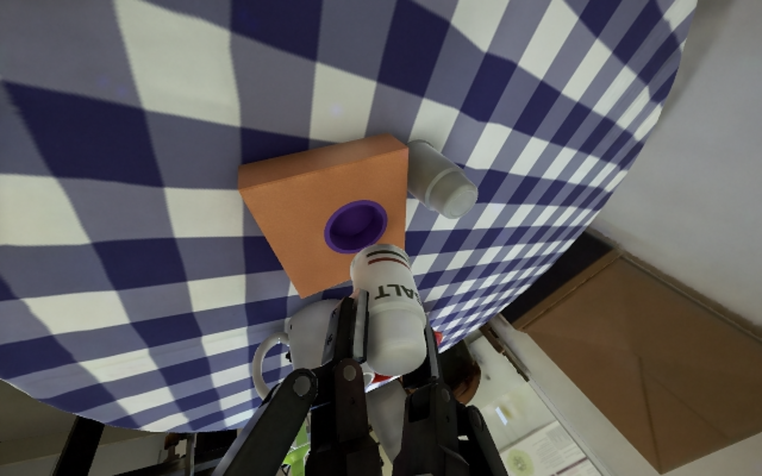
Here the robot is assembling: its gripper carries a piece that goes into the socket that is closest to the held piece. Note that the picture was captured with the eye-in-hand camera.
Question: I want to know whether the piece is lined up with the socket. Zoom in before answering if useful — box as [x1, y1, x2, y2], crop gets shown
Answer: [240, 170, 470, 400]
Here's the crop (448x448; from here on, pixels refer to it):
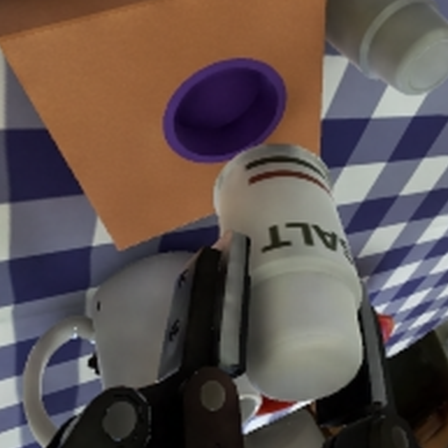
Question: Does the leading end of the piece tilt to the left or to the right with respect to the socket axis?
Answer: Right
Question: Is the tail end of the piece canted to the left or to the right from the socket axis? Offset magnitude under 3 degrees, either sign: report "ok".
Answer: Left
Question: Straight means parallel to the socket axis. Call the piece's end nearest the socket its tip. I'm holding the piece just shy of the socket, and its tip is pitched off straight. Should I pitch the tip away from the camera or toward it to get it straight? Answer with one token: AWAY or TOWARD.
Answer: TOWARD
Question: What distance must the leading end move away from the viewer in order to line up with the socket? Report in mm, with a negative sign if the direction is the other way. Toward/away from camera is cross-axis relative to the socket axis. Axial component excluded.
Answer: -10.4
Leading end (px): [273, 191]
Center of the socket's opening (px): [228, 115]
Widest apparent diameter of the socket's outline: 111 px
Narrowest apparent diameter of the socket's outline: 80 px
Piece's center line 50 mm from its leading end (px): [293, 302]
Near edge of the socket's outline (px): [206, 76]
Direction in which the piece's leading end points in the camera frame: [-0.12, -0.51, 0.85]
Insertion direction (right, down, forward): [-0.42, -0.63, 0.66]
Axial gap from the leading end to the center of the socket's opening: 37.8 mm
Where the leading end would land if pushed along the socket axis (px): [237, 129]
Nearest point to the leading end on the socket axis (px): [264, 177]
